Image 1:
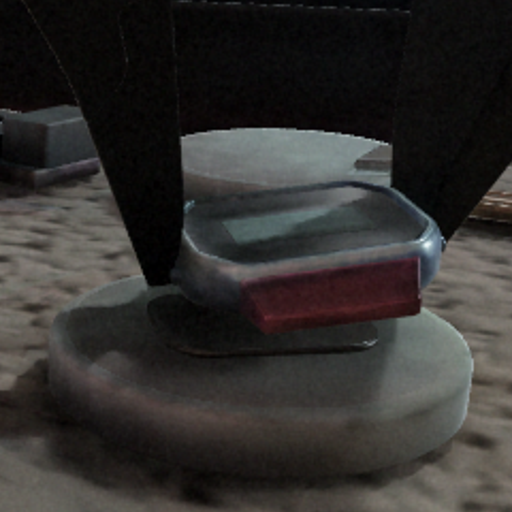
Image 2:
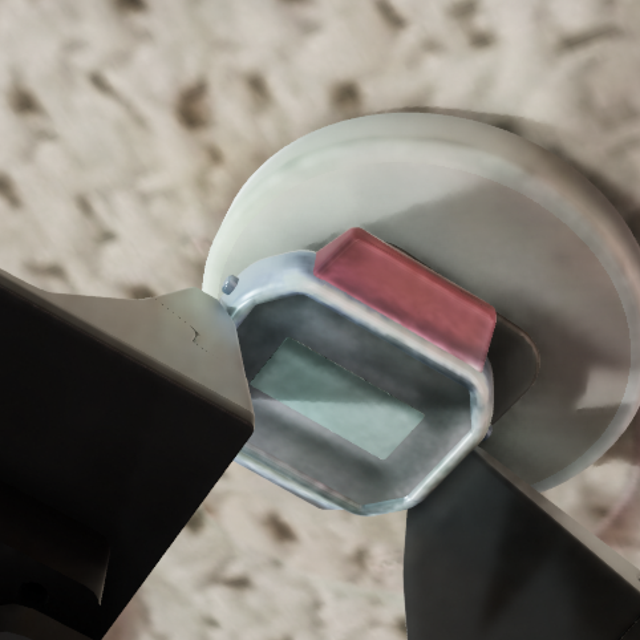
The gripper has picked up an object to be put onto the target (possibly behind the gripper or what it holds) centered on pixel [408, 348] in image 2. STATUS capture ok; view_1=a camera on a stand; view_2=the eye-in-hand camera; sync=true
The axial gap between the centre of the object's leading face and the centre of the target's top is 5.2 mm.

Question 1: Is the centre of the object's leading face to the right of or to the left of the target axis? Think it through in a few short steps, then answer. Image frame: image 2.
Leading end at (338, 368), target at (408, 348)
Gap along the axis ≈ 5.2 mm
Pushed straight on, it lands at (347, 343)
Its miss has a component of 60.4 px to the left
Scale that way ≈ 8.06 px/mm
Offset = 60.4 / 8.06 = 7.5 mm
Answer: left

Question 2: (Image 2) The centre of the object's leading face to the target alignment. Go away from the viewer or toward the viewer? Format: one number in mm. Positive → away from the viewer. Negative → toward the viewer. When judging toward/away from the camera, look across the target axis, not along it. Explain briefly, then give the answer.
Image 2: leading end at (338, 368), target at (408, 348)
Image 1: leading end at (296, 269), target at (259, 317)
Let g be the gap along the axis, d the offset away from image 2's camera, and s the offset to the right in image 2
s ≈ -7.5 mm
In image 2 it looks 4.8 mm out along the axis: 0.62 g + 0.78 d + 0.02 s = 4.8
In image 1 it looks 7.1 mm out along the axis: 0.94 g + 0.27 d - 0.21 s = 7.1
Solving: g = 5.3 mm, d = 2.2 mm
Answer: -2.2

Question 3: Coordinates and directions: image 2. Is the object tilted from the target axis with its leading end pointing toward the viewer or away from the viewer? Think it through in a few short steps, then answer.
If it were straight, the object would be seen about 40° from end-on
It's seen about 38° from end-on
Its back end leans 40 - 38 = 2° toward the viewer, so its leading end points away from the viewer
Answer: away
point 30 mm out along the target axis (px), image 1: (276, 98)
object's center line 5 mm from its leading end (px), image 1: (297, 236)
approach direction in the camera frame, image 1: [0.00, 0.93, 0.36]
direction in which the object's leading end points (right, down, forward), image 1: [0.08, 0.90, 0.43]
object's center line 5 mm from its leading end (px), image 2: (335, 393)
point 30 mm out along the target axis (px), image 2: (362, 512)
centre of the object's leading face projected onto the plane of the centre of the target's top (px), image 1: (293, 304)
